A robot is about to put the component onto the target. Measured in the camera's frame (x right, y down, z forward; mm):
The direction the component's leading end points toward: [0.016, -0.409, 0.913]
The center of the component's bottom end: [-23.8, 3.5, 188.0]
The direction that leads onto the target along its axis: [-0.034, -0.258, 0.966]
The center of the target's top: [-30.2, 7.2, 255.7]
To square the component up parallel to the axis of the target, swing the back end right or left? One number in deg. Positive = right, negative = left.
3
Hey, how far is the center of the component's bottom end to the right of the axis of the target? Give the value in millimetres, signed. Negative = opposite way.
4
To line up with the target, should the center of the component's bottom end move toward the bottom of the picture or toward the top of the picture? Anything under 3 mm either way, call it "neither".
down
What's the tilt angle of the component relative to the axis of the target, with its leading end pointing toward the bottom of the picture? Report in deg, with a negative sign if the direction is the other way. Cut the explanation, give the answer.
-9
